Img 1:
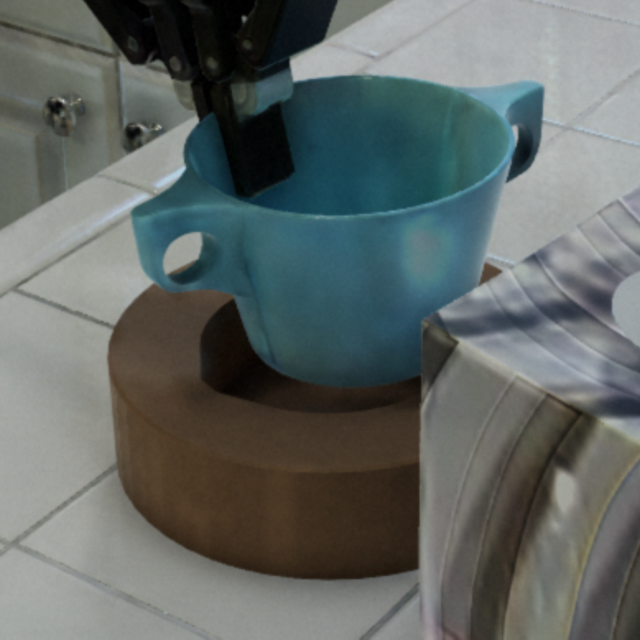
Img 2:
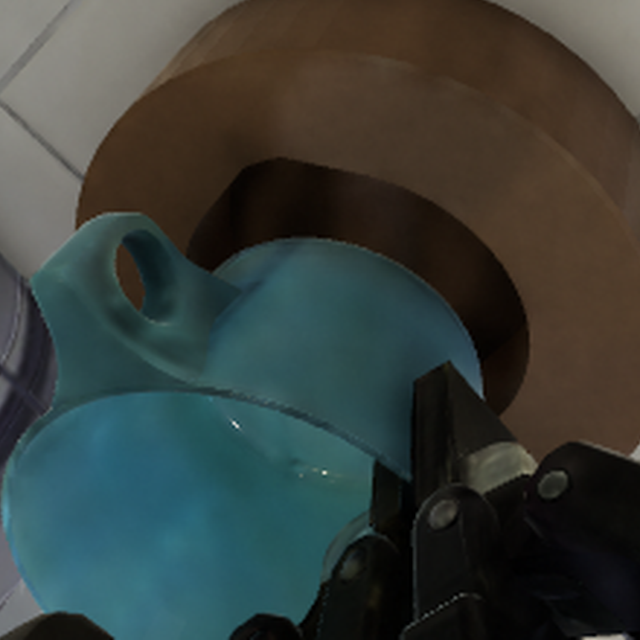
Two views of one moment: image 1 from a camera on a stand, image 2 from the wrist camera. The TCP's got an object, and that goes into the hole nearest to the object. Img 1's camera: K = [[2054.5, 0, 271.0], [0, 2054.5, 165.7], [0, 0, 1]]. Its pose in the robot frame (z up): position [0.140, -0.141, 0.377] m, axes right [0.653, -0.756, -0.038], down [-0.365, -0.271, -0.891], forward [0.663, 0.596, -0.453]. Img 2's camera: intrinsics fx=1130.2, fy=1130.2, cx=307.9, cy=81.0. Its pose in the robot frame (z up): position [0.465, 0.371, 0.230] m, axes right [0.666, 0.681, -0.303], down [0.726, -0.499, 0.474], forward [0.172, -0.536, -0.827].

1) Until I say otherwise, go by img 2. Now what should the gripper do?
Shift the object 8 mm toward the camera. Then push it straight in.
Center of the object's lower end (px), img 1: (357, 332)
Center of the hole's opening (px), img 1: (331, 339)
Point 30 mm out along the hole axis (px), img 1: (329, 255)
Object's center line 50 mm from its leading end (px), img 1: (351, 188)
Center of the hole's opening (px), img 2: (348, 320)
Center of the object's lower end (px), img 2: (336, 353)
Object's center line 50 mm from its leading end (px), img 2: (266, 524)
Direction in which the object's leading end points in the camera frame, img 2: [0.29, -0.46, 0.84]
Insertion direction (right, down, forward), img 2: [0.30, -0.47, 0.83]
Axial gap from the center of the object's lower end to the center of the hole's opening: 3 mm
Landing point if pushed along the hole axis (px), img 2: (339, 344)
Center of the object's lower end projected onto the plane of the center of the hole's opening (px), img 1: (357, 341)
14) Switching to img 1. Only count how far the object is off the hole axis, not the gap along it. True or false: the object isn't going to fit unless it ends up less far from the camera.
False
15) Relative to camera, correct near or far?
Far
